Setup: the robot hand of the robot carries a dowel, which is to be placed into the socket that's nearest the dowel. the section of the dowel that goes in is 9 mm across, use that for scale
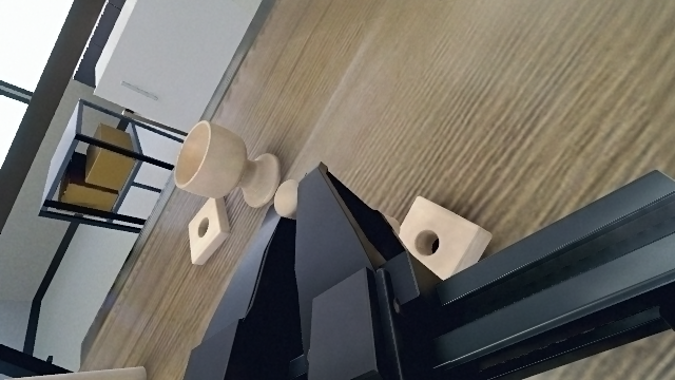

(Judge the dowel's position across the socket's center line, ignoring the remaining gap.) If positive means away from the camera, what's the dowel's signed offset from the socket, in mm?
+4.1 mm
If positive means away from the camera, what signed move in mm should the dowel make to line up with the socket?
-4.1 mm
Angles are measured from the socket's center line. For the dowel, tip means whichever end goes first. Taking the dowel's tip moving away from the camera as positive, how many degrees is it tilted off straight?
4°
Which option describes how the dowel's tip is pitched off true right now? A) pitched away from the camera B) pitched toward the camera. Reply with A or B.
A
